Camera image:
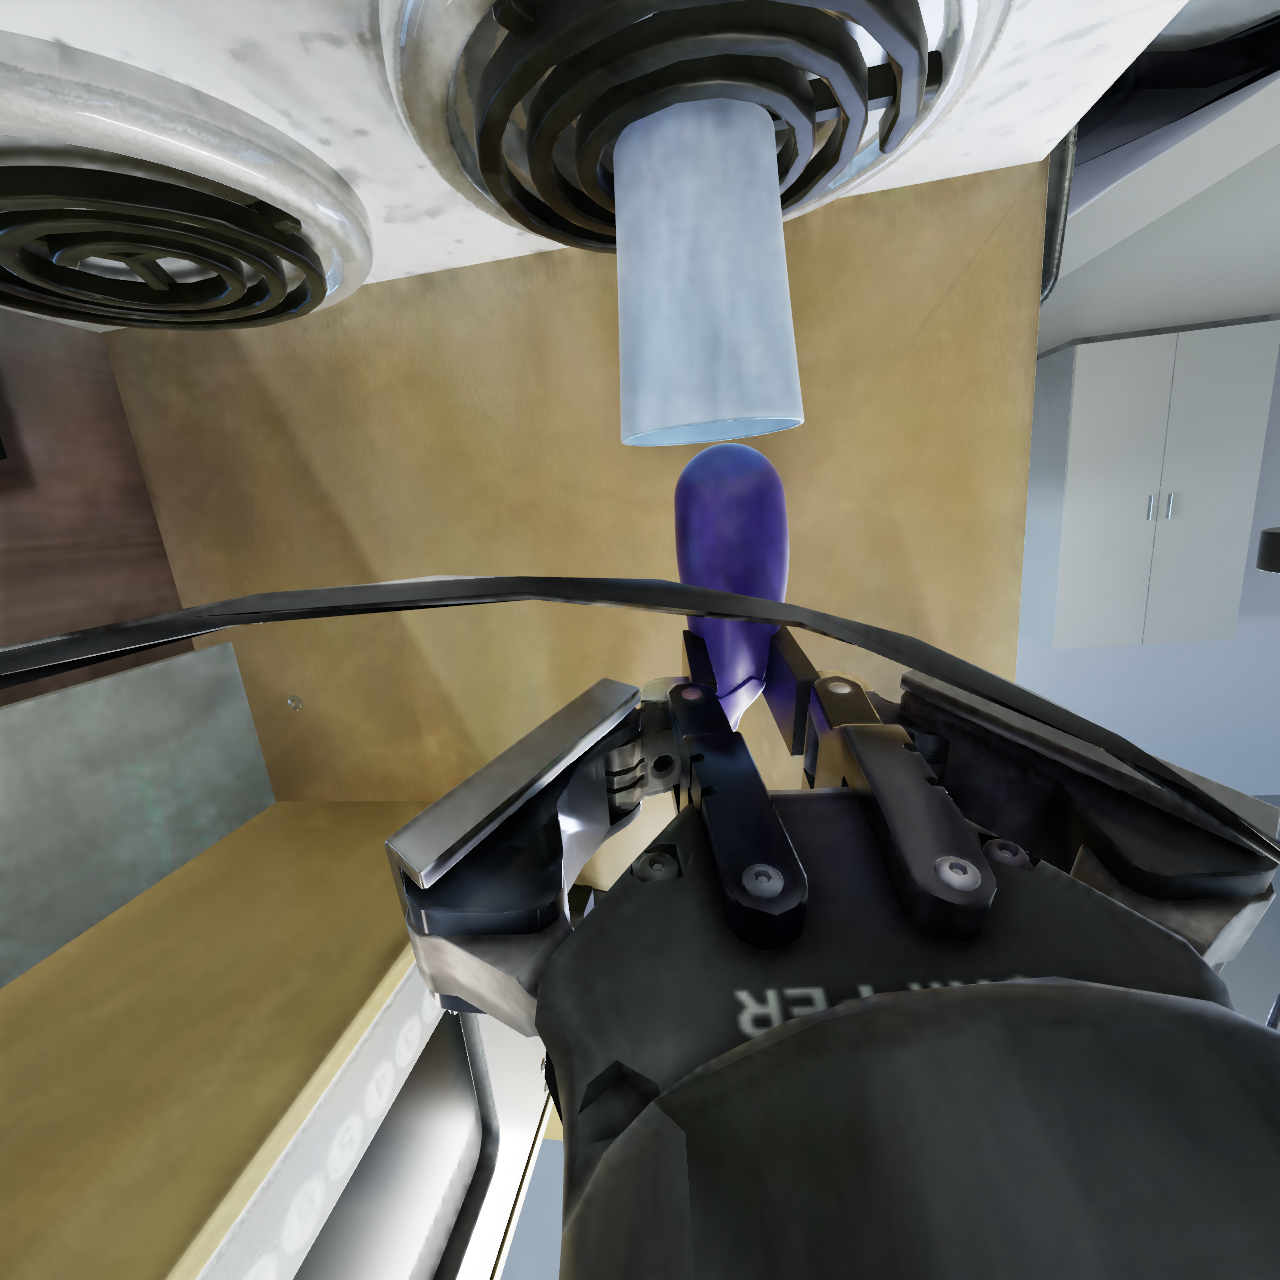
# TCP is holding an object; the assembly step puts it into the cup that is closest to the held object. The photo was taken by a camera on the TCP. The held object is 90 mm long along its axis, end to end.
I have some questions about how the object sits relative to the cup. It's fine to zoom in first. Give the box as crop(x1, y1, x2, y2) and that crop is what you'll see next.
crop(500, 340, 970, 810)
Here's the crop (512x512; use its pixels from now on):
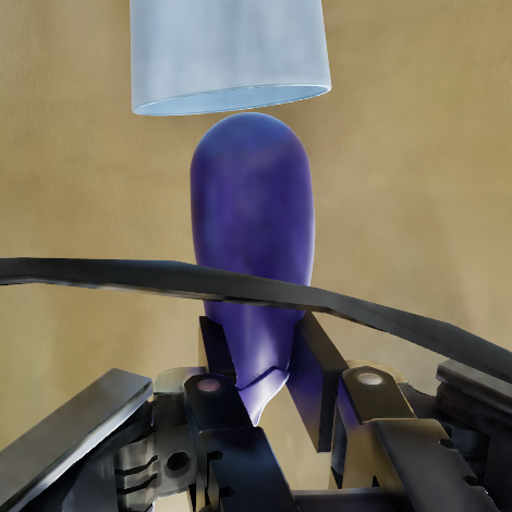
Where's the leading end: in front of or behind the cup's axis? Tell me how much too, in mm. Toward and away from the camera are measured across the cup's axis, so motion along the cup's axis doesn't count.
Hard to tell from this view: probably between 9.0 mm in front and 3.0 mm behind. A closer look or another angle would help.
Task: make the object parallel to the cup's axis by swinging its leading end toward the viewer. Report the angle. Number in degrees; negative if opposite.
-4
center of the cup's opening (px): (229, 101)
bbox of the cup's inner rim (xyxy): [137, 85, 327, 114]
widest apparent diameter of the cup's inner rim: 191 px
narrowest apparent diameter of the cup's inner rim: 20 px
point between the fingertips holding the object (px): (252, 339)
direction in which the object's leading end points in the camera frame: [-0.10, -0.95, -0.31]
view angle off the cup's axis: 84°
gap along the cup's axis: 2.9 mm
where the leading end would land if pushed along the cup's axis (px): (243, 100)
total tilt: 4°
